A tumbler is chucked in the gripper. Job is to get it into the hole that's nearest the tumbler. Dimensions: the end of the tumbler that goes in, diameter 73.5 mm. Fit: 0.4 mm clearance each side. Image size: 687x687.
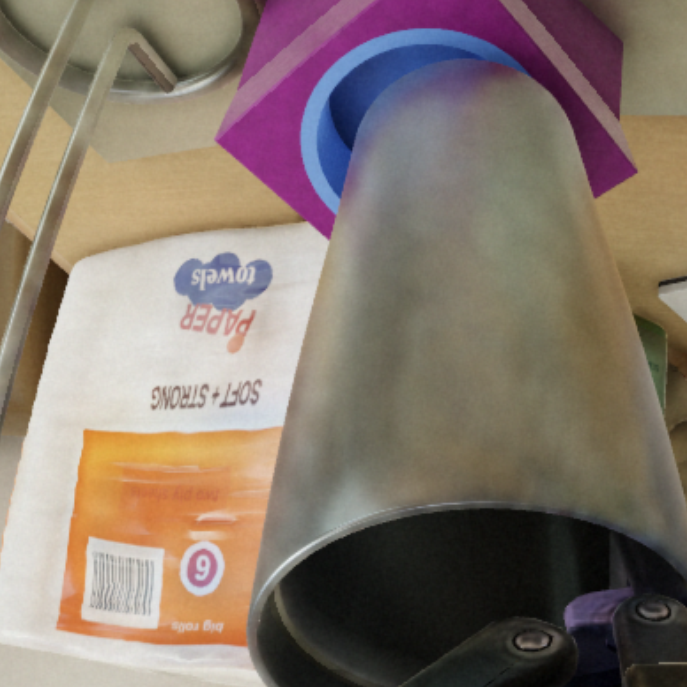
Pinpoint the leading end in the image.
(465, 159)

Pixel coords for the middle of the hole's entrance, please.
(426, 144)

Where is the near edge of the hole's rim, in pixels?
(424, 44)

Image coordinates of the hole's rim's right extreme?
(536, 144)

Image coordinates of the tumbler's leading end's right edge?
(574, 161)

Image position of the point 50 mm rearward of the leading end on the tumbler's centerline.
(467, 233)

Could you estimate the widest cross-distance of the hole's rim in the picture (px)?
220 px

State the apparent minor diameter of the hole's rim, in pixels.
190 px

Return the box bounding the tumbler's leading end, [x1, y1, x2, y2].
[354, 57, 574, 251]

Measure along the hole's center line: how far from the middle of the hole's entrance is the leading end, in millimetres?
11 mm

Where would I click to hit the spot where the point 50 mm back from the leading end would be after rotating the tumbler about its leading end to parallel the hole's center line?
(468, 239)

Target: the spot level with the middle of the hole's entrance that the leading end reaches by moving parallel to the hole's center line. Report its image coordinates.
(464, 144)

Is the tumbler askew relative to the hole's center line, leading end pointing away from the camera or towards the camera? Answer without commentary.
away
